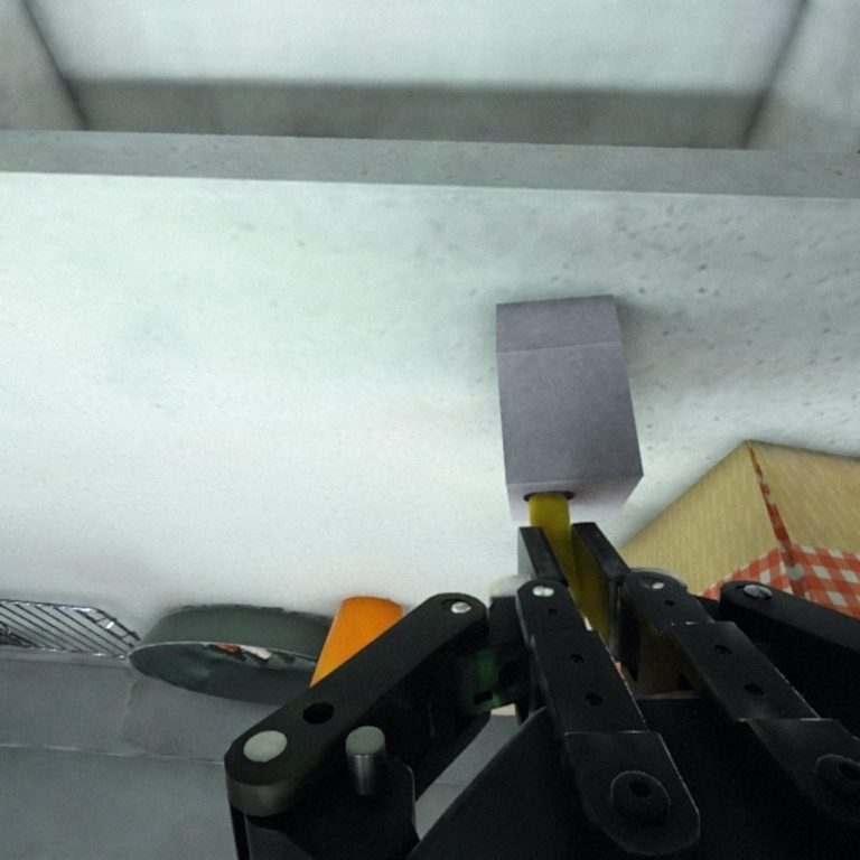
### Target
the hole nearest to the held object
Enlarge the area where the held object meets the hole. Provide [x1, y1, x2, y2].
[490, 470, 610, 590]
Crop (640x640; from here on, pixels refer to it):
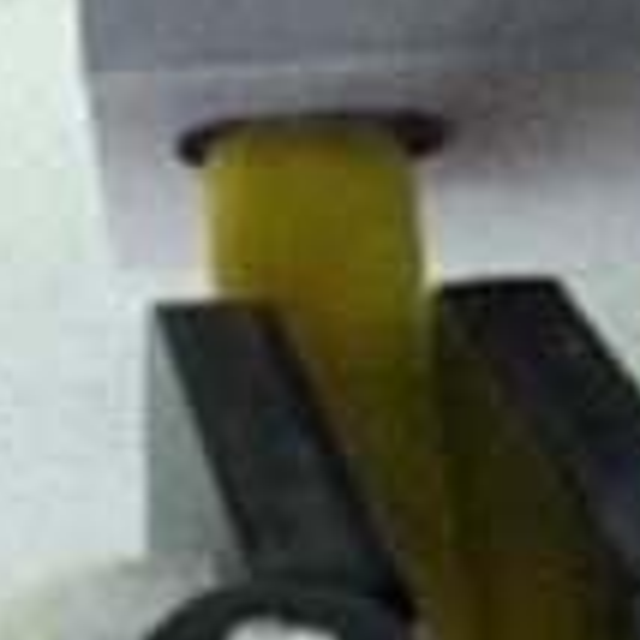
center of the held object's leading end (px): [305, 143]
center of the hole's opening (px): [312, 143]
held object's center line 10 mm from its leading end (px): [321, 304]
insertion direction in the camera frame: [-0.02, -0.93, 0.35]
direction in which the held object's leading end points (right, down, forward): [0.01, -0.88, 0.48]
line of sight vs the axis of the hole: 77 degrees
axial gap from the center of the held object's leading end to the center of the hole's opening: 0.4 mm
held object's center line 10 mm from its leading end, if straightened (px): [321, 310]
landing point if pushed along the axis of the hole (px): [304, 136]

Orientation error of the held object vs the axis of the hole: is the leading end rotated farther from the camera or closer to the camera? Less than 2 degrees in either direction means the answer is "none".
farther

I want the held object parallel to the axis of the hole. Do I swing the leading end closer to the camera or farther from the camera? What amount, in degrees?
8 degrees closer
